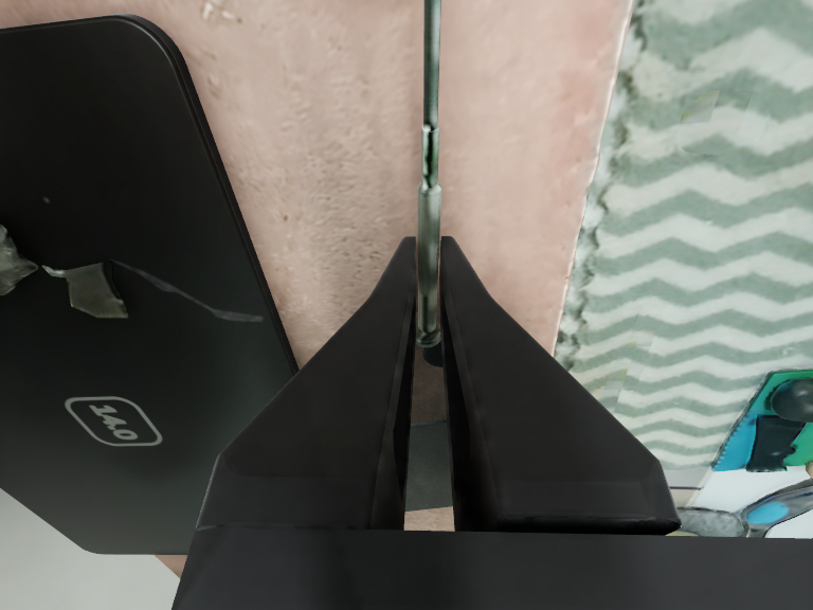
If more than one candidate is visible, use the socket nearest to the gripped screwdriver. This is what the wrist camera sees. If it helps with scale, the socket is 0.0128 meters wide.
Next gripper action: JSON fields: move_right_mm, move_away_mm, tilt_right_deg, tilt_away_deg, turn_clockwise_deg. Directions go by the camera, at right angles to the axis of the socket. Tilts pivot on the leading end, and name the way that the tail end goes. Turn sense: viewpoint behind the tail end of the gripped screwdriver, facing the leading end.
{"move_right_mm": 5.2, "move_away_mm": 2.4, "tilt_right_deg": 2, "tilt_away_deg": 12, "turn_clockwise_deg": 0}

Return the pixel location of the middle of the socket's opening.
x=440, y=353

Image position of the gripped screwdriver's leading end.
x=426, y=336

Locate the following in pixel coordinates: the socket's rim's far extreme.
x=441, y=341

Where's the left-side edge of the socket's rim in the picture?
x=422, y=352

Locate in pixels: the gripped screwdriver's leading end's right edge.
x=441, y=337

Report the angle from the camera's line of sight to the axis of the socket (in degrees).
45

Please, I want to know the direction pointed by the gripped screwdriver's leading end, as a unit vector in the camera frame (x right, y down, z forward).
[0.03, 0.64, 0.77]

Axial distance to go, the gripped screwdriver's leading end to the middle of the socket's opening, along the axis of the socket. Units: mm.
9.9 mm

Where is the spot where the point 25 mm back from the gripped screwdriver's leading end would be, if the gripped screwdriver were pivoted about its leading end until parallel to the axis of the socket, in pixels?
x=431, y=275

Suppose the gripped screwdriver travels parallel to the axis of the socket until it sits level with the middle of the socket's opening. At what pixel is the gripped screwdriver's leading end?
x=425, y=357

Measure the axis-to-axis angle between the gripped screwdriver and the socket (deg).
12
